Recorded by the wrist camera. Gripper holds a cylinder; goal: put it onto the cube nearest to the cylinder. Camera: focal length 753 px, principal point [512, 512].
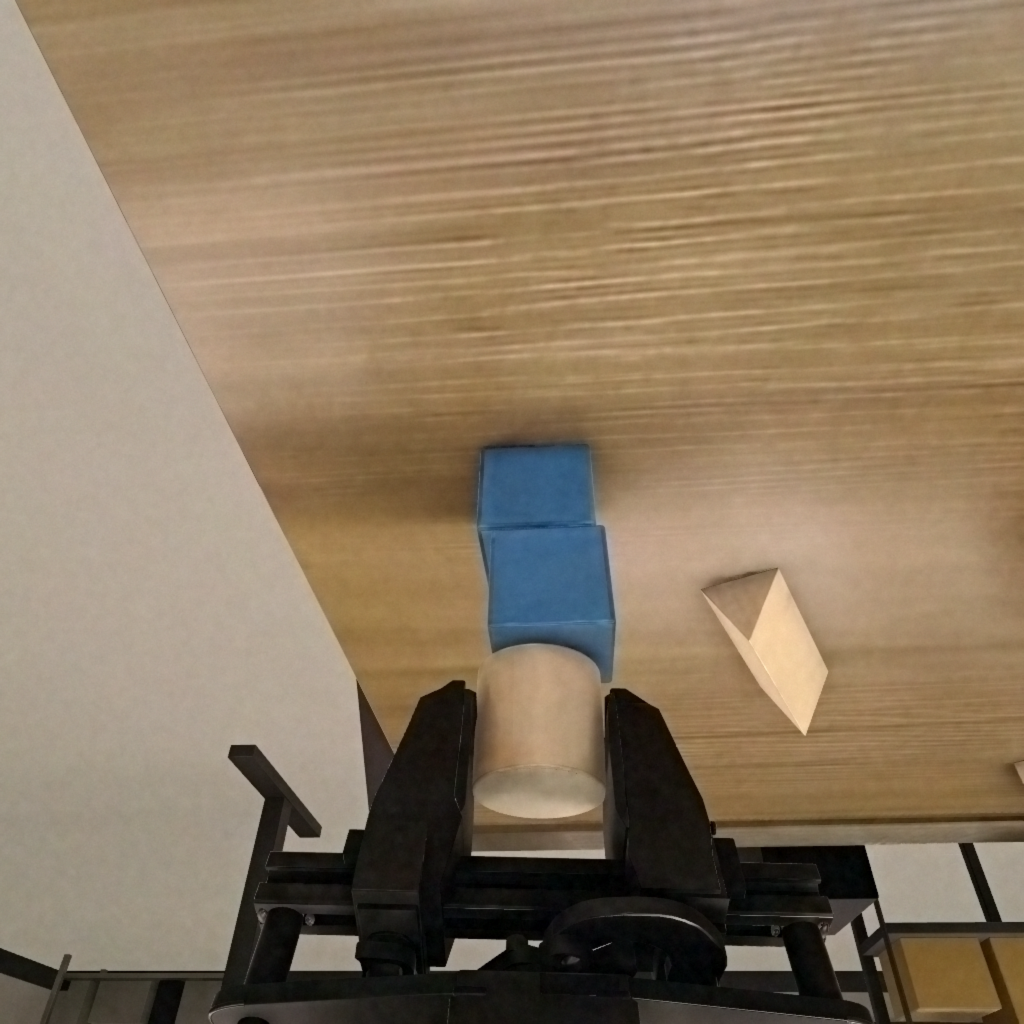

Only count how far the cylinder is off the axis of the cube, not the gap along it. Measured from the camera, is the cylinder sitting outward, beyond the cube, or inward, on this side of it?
Outward
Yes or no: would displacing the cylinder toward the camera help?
Yes
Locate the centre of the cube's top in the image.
[553, 656]
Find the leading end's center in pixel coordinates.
[539, 674]
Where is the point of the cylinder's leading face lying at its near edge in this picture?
[538, 641]
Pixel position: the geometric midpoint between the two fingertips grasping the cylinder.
[538, 719]
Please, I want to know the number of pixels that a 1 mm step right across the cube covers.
4.3
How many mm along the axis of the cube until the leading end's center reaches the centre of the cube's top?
1.2 mm
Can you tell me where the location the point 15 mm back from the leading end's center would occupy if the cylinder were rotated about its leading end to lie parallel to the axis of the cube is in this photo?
[539, 733]
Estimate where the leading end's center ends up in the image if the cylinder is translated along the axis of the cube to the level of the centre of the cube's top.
[538, 670]
